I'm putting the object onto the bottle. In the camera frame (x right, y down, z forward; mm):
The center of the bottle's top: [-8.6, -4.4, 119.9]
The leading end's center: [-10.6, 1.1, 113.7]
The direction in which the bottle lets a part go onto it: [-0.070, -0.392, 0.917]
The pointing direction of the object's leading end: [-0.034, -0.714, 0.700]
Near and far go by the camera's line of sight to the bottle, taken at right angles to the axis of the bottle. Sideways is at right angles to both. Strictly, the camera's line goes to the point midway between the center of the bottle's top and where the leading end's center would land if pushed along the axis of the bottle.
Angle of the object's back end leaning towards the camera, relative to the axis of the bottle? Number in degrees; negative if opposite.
-22

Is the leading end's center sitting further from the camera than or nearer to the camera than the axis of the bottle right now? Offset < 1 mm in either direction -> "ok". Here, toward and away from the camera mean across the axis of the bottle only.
further

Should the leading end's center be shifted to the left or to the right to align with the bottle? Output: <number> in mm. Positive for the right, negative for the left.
2.5

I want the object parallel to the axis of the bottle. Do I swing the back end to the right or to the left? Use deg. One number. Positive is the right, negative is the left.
1
